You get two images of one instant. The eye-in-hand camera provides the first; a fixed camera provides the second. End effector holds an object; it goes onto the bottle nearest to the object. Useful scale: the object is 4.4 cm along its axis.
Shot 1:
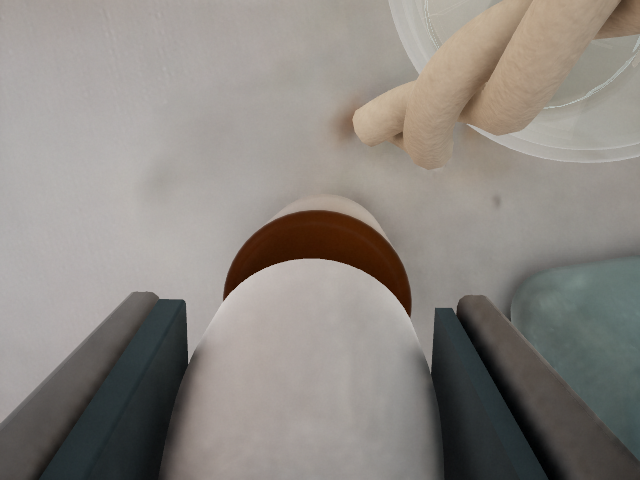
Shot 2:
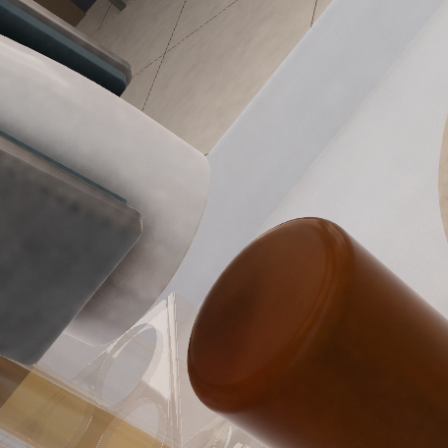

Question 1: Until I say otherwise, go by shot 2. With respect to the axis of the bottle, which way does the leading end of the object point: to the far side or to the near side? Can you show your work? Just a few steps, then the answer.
If it were straight, the object would be seen about 67° from end-on
It's seen about 70° from end-on
Its back end leans 70 - 67 = 3° to the far side, so its leading end points to the near side
Answer: near side

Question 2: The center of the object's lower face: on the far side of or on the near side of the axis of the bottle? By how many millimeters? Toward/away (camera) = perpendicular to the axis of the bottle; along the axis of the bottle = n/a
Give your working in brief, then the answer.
Shot 2: leading end at x=144, y=246, bottle at x=255, y=301
Shot 1: leading end at x=311, y=361, bottle at x=318, y=308
Let g be the gap along the axis, d the offset away from shot 2's camera, and s the offset downward in shot 2
s ≈ 3.0 mm
In shot 2 it looks 16.4 mm out along the axis: 0.86 g + 0.52 d - 0.01 s = 16.4
In shot 1 it looks -0.3 mm across the axis (right is positive): -0.87 d + 0.49 s = -0.3
Solving: g = 17.9 mm, d = 2.0 mm
Answer: 2.0 mm to the far side

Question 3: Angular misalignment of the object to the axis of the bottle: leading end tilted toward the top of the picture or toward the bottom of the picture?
up

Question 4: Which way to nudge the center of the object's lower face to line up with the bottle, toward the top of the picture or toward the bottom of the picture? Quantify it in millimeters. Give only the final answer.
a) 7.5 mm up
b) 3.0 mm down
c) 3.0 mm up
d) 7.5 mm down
c
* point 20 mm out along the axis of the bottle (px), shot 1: x=315, y=340
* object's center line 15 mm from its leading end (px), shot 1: x=307, y=412
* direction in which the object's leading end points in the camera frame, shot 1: [0.02, -0.22, 0.97]
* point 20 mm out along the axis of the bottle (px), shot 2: x=150, y=223
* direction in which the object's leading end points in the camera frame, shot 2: [0.77, 0.51, 0.38]
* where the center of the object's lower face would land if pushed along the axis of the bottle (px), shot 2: x=237, y=314
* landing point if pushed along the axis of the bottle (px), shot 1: x=314, y=329
